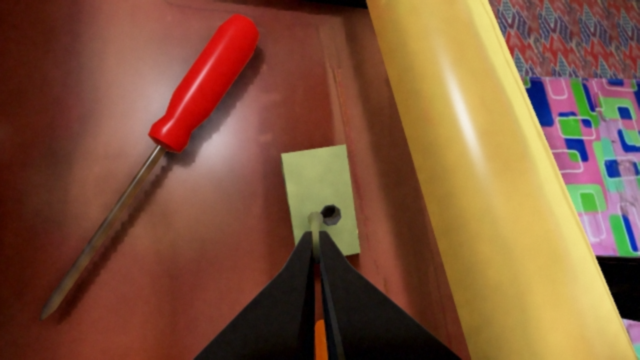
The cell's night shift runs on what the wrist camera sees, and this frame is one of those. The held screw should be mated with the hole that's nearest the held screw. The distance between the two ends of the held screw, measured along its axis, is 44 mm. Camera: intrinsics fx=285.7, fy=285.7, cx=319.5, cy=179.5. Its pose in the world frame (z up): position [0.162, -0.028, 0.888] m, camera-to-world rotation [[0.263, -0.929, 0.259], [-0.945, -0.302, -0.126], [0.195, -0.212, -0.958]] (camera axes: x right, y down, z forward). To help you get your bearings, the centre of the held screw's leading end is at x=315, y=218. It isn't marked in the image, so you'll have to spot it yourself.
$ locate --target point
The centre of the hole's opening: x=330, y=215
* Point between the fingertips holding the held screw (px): x=315, y=242
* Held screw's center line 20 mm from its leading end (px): x=315, y=234
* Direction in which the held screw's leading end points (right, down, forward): [-0.03, -0.23, 0.97]
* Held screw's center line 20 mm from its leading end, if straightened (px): x=319, y=228
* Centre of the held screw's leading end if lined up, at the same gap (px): x=330, y=215
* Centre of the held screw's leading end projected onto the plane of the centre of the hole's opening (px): x=315, y=217
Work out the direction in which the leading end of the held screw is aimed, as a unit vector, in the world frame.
[0.46, -0.03, -0.89]
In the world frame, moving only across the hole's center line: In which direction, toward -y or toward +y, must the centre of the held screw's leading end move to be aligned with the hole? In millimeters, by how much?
7.1 mm -y
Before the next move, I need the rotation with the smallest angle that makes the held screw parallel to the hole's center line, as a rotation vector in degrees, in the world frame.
[1, 10, 0]
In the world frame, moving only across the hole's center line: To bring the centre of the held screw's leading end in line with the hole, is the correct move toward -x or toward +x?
+x
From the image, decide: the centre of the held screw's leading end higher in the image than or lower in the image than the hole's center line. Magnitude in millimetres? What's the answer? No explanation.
1.1 mm lower
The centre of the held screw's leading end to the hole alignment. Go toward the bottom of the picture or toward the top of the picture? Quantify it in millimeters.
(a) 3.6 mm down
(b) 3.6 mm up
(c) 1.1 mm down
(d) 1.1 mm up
d
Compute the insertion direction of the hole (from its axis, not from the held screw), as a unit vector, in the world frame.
[0.31, 0.00, -0.95]
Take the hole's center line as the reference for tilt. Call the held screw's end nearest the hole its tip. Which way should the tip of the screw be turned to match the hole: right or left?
Left
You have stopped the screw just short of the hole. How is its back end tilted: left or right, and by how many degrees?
Left, 4.4°
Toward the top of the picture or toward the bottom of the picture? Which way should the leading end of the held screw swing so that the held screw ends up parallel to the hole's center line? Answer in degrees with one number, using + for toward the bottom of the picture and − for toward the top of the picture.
+8.7
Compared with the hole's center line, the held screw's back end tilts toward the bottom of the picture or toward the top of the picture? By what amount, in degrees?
8.7° down
